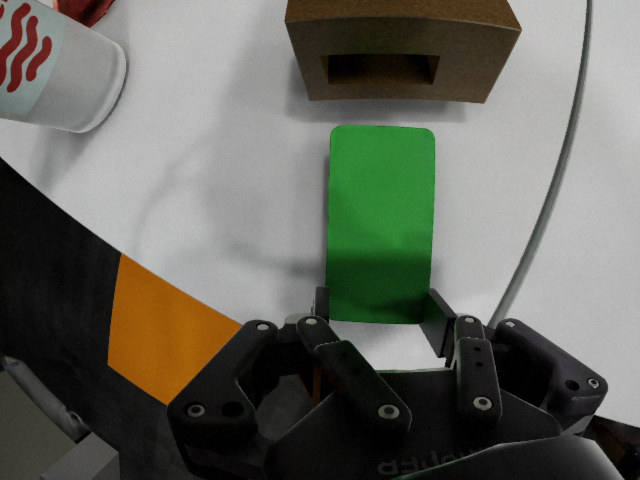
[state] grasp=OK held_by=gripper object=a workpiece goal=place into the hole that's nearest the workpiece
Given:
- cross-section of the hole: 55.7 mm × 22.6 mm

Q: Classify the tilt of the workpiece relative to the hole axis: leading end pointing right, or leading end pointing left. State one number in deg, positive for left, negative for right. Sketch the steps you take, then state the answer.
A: Leading end at (382, 130)
50 mm back along its center line: (380, 222)
If it were straight, that would be at (385, 219)
The difference has a component of 5.7 px left
At about 1.94 px/mm, that's 5.7 / 1.94 = 2.9 mm
Its back end leans asin(2.9 / 50) = 3° that way, so its leading end points right
Final answer: -3
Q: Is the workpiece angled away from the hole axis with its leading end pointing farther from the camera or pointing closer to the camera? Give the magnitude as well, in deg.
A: closer, 16 deg
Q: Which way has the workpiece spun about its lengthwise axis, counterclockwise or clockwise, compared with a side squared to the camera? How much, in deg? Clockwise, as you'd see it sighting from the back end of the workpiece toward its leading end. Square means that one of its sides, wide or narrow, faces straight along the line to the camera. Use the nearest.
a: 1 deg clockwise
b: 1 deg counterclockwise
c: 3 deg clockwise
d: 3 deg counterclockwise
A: c
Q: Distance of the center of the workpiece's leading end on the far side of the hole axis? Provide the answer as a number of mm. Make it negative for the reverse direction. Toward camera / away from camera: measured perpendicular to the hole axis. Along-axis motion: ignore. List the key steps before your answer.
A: Leading end at (382, 130), hole at (380, 69)
Gap along the axis ≈ 17.5 mm
Pushed straight in, it lands at (380, 104)
Its miss has a component of 35.3 px farther from the camera
Scale that way ≈ 1.15 px/mm
Offset = 35.3 / 1.15 = 30.7 mm
Final answer: 30.7
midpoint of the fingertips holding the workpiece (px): (374, 300)
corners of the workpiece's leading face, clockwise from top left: (335, 124), (430, 128), (423, 137), (339, 134)
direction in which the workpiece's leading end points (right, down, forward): [0.03, -0.99, -0.10]
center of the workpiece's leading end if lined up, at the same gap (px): (382, 96)
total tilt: 16 deg
